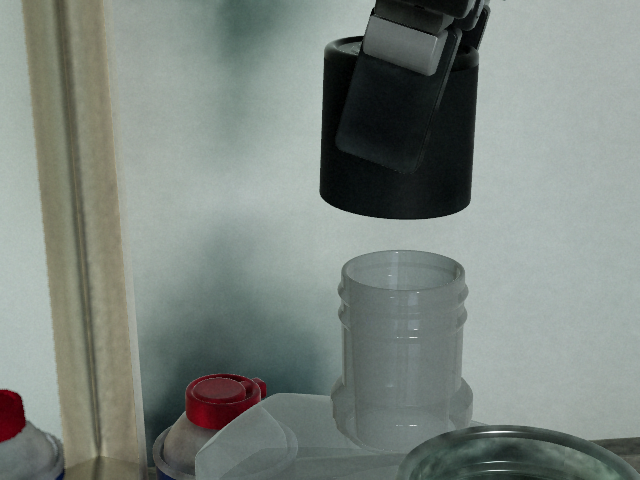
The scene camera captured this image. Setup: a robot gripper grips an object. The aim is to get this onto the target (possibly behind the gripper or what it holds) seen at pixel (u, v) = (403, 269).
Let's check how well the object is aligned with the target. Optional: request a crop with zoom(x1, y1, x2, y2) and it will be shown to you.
zoom(260, 100, 520, 360)
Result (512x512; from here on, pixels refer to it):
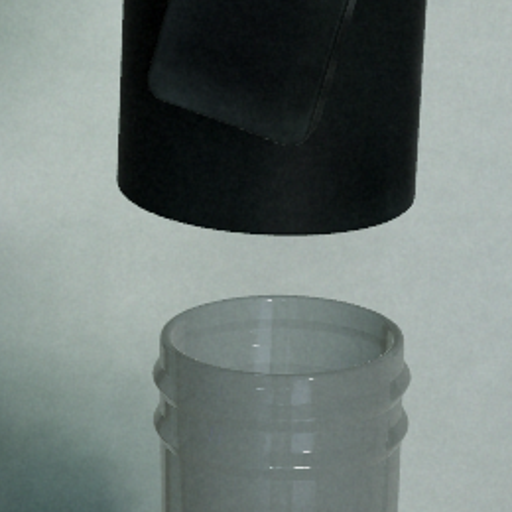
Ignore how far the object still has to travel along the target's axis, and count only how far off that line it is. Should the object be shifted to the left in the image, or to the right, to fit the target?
It should be shifted to the right.
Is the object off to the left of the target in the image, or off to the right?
It's off to the left.
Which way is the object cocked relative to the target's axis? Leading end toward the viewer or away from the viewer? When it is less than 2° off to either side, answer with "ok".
ok
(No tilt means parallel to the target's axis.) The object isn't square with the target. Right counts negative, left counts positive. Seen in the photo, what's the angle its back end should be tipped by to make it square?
2°
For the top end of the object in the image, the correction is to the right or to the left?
left
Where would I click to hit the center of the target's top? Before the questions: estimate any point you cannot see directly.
(281, 332)
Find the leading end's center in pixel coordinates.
(265, 190)
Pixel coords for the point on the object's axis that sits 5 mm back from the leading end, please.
(267, 155)
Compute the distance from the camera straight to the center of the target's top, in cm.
32.2 cm
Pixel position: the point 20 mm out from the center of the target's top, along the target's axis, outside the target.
(283, 196)
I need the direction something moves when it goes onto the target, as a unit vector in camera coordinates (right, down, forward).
[0.01, 0.95, 0.31]
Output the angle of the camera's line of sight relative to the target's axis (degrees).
70
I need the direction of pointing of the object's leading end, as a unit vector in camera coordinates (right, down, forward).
[-0.03, 0.94, 0.33]
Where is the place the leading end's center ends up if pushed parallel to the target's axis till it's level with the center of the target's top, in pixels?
(263, 333)
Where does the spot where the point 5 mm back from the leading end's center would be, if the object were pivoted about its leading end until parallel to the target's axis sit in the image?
(265, 155)
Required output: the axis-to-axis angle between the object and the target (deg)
3
